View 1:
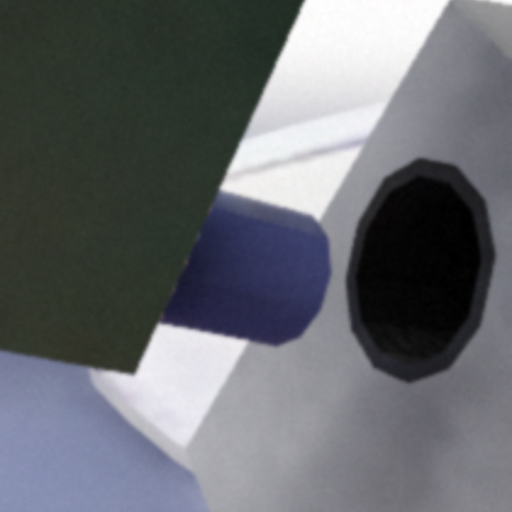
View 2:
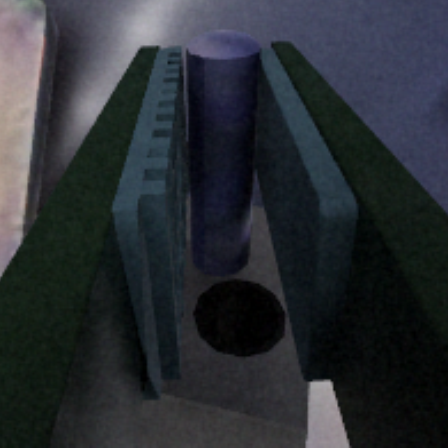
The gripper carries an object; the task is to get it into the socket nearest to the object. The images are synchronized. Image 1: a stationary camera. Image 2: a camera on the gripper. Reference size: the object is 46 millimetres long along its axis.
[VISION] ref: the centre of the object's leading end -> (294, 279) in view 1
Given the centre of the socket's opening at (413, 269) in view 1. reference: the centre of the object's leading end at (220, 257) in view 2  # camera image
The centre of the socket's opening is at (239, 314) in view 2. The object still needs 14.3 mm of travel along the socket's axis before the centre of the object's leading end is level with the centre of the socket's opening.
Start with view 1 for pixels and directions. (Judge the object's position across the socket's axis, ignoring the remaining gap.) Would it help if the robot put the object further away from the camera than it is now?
Yes
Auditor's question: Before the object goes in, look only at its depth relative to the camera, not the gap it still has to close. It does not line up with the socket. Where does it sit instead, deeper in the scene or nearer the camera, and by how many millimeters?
Nearer the camera, 3.9 mm
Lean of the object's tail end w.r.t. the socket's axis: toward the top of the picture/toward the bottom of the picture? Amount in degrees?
4° up
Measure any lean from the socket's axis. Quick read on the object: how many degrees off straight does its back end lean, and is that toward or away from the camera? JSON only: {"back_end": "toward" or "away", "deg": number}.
{"back_end": "toward", "deg": 3}
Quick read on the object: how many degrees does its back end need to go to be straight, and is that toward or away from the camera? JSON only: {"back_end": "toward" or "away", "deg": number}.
{"back_end": "away", "deg": 3}
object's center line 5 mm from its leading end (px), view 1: (245, 269)
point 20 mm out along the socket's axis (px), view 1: (217, 242)
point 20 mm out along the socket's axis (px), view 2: (243, 236)
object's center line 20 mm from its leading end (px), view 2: (221, 175)
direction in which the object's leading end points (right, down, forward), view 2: [0.00, 0.90, 0.43]
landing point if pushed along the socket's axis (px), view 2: (218, 311)
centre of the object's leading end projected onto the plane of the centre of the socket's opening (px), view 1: (439, 299)
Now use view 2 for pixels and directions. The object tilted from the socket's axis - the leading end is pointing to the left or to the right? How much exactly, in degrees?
1° right
